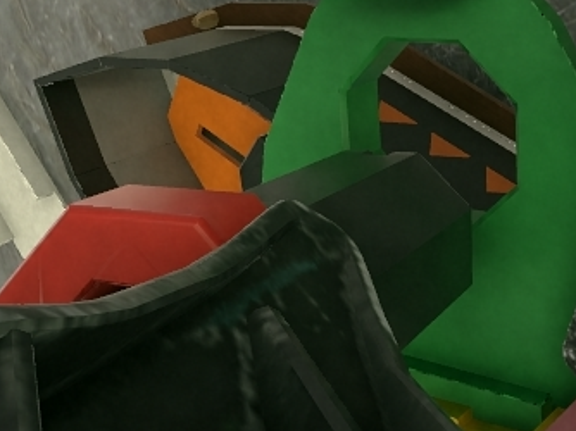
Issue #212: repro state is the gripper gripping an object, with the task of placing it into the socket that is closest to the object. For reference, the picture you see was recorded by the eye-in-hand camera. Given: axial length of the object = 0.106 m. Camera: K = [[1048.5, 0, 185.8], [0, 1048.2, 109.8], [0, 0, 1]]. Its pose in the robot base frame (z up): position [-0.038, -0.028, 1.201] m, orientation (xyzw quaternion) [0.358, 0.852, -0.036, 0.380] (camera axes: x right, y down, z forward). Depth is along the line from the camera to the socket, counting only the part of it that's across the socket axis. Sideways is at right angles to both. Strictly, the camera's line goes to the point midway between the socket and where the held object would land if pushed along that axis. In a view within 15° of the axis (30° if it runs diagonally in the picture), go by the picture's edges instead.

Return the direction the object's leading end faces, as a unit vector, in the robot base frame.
[0.21, -0.07, -0.97]
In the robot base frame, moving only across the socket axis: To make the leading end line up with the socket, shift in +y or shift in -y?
-y
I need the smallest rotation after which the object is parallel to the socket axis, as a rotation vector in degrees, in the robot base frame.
[4, 12, 0]
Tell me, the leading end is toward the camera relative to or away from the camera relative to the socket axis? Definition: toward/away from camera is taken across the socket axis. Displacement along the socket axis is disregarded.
Away
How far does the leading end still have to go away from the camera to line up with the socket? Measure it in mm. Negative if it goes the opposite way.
-12.9
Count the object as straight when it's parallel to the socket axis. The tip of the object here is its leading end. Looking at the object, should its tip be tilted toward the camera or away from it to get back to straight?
toward
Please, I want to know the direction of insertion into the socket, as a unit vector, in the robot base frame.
[0.00, 0.00, -1.00]
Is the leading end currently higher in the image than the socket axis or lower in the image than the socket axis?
Lower
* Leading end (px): (389, 234)
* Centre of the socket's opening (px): (424, 137)
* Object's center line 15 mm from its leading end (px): (365, 250)
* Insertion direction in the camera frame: [0.67, -0.21, 0.71]
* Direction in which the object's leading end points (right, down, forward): [0.52, -0.13, 0.85]
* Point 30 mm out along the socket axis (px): (353, 169)
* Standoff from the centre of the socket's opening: 12.7 mm
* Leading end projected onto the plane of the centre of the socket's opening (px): (417, 219)
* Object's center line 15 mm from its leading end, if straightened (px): (353, 254)
